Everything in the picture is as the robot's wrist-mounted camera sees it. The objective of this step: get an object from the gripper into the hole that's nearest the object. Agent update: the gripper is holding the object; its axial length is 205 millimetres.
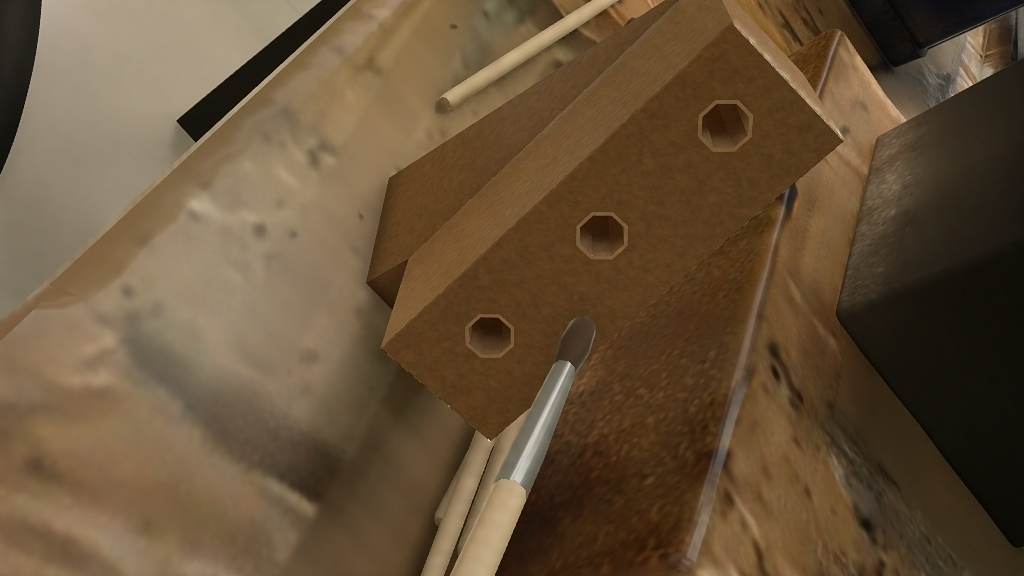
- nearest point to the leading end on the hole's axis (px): (605, 307)
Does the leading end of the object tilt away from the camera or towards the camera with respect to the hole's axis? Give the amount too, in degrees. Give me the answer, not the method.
towards, 7 degrees
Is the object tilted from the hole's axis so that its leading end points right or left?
right
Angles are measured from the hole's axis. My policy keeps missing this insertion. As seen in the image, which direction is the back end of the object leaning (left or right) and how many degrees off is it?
Left, 15 degrees
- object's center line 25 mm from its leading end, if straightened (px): (588, 378)
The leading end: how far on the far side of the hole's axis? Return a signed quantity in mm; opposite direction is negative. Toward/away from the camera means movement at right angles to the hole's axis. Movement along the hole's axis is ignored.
2.1
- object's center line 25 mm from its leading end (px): (554, 391)
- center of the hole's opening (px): (602, 236)
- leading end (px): (587, 316)
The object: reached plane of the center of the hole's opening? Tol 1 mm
no
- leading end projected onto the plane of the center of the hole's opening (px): (586, 244)
